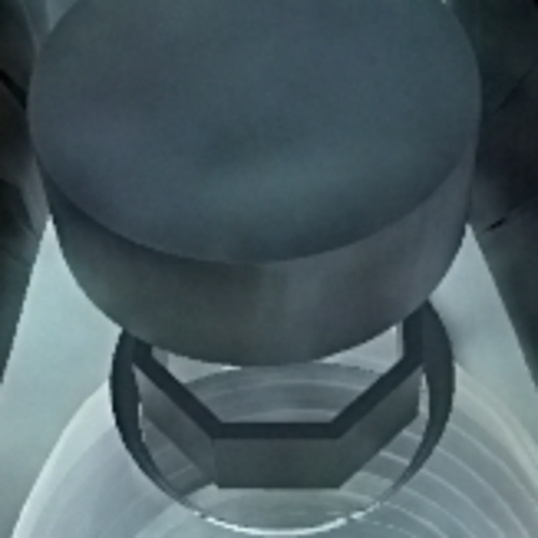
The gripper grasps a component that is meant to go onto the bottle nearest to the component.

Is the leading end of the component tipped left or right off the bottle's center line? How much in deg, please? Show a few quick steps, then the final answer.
Leading end at (262, 191)
10 mm back along its center line: (255, 88)
If it were straight, that would be at (256, 87)
The difference has a component of 0.8 px left
At about 16.38 px/mm, that's 0.8 / 16.38 = 0.0 mm
Its top leans asin(0.0 / 10) = 0° that way
Final answer: 0 degrees
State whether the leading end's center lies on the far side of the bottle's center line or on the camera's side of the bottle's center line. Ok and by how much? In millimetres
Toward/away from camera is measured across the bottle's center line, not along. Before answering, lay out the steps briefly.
Leading end at (262, 191), bottle at (278, 312)
Gap along the axis ≈ 12.0 mm
Pushed straight on, it lands at (269, 292)
Its miss has a component of 20.8 px away from the camera
Scale that way ≈ 11.13 px/mm
Offset = 20.8 / 11.13 = 1.9 mm
Final answer: Far side, 1.9 mm
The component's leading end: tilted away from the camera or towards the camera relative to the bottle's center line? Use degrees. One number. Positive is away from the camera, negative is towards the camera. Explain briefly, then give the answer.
Leading end at (262, 191)
10 mm back along its center line: (255, 88)
If it were straight, that would be at (256, 87)
The difference has a component of 1.2 px towards the camera
At about 11.82 px/mm, that's 1.2 / 11.82 = 0.1 mm
Its top leans asin(0.1 / 10) = 1° that way, so its leading end points away from the camera
Final answer: 1
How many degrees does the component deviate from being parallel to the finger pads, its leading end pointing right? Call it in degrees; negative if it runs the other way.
2
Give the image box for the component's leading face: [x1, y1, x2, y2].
[56, 44, 469, 369]
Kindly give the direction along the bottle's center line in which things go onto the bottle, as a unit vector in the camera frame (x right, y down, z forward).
[0.00, 0.62, 0.78]
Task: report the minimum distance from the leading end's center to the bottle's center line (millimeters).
2.0 mm
